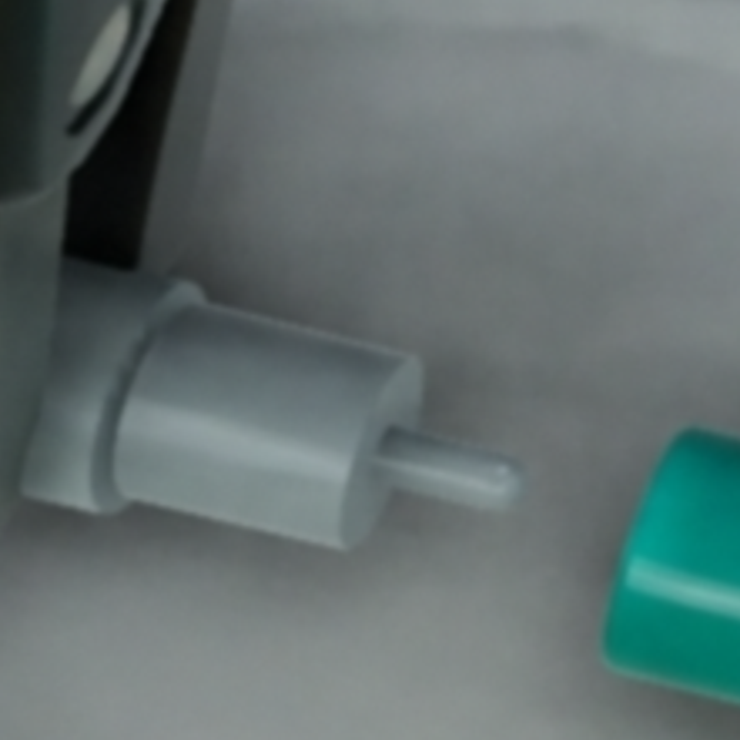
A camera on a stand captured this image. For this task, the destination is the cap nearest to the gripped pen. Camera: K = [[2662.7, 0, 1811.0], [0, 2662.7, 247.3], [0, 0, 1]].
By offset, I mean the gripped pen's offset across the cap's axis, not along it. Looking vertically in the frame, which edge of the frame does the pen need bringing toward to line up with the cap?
The bottom edge
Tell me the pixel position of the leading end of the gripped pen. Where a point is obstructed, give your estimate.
(527, 488)
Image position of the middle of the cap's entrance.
(646, 544)
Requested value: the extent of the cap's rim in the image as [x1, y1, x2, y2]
[606, 437, 684, 652]
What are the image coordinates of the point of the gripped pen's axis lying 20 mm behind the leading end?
(78, 377)
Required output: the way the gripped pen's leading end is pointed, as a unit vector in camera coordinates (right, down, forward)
[0.93, 0.28, 0.23]
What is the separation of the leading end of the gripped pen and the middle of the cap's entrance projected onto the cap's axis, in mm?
6 mm
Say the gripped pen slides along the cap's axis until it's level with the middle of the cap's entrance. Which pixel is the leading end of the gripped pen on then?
(650, 519)
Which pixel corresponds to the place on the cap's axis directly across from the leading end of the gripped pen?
(524, 514)
